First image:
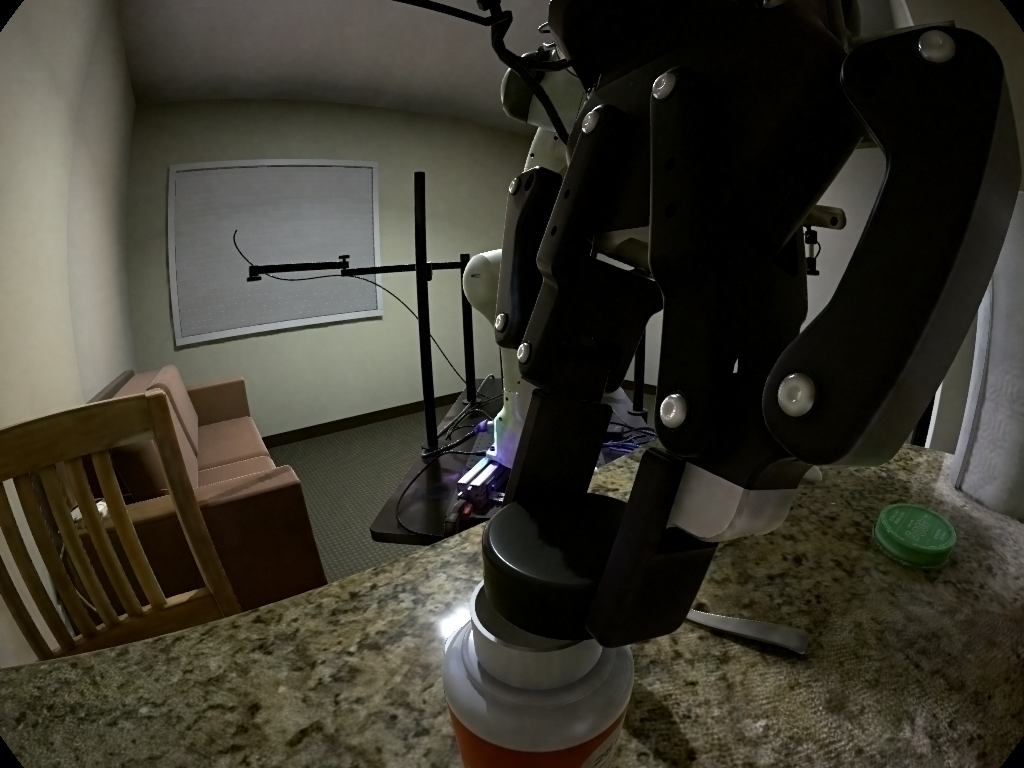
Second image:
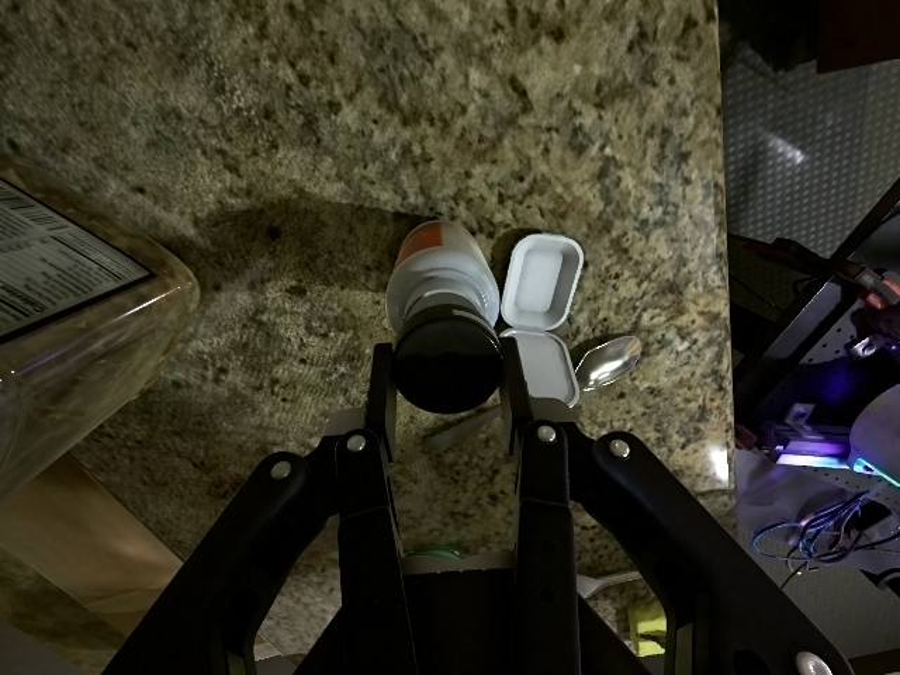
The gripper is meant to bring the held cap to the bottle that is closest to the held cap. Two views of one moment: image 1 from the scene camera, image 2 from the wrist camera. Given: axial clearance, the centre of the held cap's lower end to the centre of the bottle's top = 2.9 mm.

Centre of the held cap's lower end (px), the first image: (570, 580)
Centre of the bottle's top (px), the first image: (538, 601)
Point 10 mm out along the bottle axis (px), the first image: (538, 569)
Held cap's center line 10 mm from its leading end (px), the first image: (572, 546)
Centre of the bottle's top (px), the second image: (444, 328)
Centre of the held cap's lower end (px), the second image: (446, 351)
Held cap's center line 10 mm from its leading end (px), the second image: (447, 364)
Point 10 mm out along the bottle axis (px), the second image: (445, 339)
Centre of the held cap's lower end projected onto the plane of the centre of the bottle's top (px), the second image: (446, 347)
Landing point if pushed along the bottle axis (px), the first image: (569, 589)
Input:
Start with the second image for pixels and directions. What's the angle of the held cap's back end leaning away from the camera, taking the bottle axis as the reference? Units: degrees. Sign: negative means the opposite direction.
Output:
2
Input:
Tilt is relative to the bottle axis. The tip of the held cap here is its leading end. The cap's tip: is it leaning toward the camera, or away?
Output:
toward
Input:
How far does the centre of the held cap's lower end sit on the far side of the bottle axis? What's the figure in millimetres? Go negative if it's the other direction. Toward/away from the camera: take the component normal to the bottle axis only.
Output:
8.4
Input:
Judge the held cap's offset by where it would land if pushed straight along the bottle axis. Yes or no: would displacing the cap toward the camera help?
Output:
Yes
